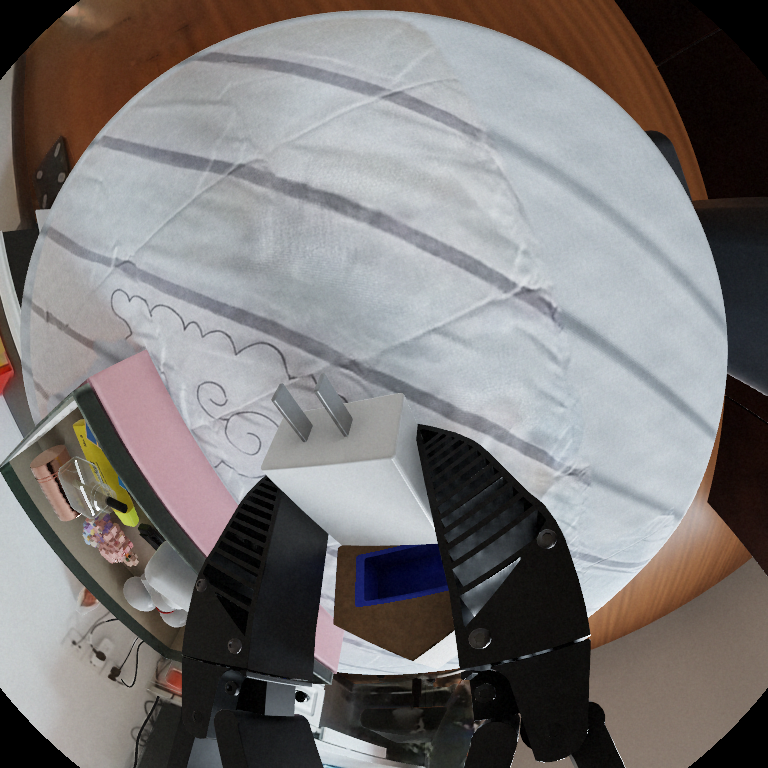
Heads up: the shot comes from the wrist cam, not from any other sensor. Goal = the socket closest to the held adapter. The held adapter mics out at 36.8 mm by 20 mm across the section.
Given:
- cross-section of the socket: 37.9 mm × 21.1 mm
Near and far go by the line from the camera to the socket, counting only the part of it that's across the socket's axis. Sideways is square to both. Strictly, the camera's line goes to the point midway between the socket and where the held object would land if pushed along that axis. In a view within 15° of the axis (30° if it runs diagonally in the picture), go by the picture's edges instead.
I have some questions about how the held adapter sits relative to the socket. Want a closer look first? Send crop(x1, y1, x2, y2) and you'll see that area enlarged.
crop(220, 250, 620, 650)
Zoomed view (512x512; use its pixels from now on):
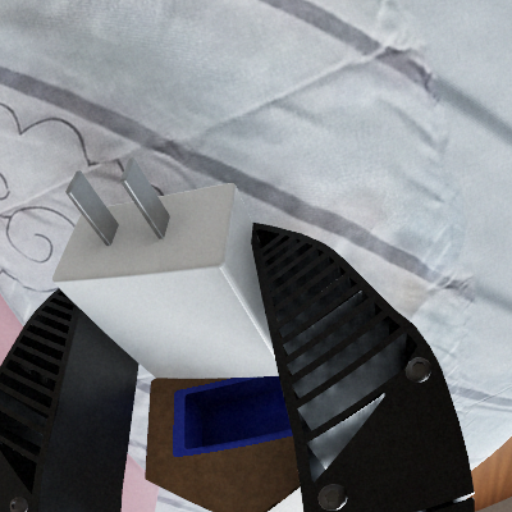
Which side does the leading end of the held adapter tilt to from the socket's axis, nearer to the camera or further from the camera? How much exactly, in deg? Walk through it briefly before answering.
If it were straight, the held adapter would be seen about 39° from end-on
It's seen about 34° from end-on
Its rear end leans 39 - 34 = 5° nearer to the camera, so its leading end points further from the camera
=> 5° further
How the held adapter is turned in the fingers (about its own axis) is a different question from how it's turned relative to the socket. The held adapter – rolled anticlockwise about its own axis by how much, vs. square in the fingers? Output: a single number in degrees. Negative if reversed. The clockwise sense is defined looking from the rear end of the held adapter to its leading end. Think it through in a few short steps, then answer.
Across its leading end, its midline runs from [161, 347] to [290, 340]
Square in the fingers, that would run from [160, 357] to [290, 329]
So it's rolled about 10° clockwise
=> -10
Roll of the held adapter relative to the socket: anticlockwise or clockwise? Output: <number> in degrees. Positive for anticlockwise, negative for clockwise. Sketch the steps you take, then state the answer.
Across its leading end, its midline runs from [161, 347] to [290, 340]
Matched to the socket, that would run from [160, 359] to [289, 328]
So it's rolled about 12° clockwise
=> -12
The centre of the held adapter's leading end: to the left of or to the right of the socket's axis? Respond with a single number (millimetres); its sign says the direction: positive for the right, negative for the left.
9.5
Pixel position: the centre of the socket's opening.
[238, 410]
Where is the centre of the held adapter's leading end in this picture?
[222, 345]
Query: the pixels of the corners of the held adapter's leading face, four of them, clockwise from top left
[168, 317], [292, 307], [289, 376], [154, 379]
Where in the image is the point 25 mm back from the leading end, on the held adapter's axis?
[184, 295]
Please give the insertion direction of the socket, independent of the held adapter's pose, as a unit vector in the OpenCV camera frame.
[0.41, 0.76, 0.51]
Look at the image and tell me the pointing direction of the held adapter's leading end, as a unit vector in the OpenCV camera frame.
[0.36, 0.73, 0.58]
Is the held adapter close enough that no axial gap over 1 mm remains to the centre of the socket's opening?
no
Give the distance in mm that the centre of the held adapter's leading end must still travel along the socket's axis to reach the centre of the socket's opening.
32.2 mm
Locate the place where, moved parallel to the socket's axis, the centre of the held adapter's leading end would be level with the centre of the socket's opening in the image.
[261, 393]
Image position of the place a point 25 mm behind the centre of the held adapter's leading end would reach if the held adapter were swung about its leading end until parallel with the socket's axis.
[179, 290]
